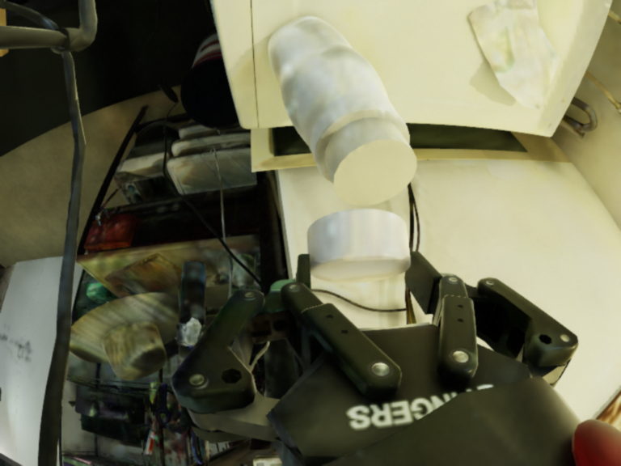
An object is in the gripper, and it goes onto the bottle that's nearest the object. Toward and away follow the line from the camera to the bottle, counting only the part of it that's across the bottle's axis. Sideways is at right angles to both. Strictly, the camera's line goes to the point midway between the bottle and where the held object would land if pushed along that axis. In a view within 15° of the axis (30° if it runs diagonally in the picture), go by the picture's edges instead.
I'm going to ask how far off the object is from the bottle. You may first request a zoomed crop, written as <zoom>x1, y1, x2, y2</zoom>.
<zoom>240, 60, 500, 320</zoom>
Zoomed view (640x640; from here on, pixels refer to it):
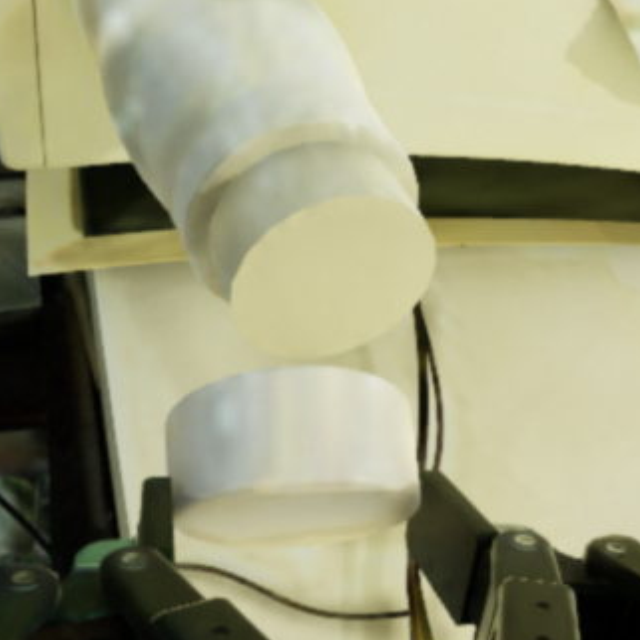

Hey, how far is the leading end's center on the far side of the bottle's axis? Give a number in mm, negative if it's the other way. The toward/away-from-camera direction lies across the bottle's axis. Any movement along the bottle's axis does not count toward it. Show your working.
Leading end at (287, 419), bottle at (337, 284)
Gap along the axis ≈ 22.0 mm
Pushed straight on, it lands at (265, 355)
Its miss has a component of 37.8 px to the far side
Scale that way ≈ 2.49 px/mm
Offset = 37.8 / 2.49 = 15.2 mm
So: 15.2

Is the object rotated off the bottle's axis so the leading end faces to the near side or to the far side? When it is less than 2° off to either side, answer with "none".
Near side

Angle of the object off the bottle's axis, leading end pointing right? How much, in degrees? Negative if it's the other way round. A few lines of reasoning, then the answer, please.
Leading end at (287, 419)
20 mm back along its center line: (293, 495)
If it were straight, that would be at (310, 486)
The difference has a component of 20.0 px left
At about 4.16 px/mm, that's 20.0 / 4.16 = 4.8 mm
Its rear end leans asin(4.8 / 20) = 14° that way, so its leading end points right
So: 14

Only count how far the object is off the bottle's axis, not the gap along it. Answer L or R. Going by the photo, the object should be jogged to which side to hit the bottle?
R

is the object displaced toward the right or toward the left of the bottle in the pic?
toward the left

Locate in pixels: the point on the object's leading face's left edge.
(173, 437)

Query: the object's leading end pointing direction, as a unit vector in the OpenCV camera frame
[-0.01, -0.92, 0.39]

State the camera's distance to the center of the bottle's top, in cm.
17.6 cm

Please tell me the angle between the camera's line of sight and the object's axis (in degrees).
67°

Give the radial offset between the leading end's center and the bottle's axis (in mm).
28.9 mm
